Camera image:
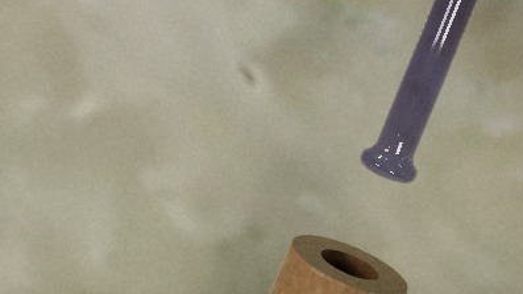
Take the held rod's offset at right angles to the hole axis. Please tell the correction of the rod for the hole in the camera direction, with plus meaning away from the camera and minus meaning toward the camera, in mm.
+4.5 mm
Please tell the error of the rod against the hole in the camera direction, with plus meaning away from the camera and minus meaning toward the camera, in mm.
-4.5 mm
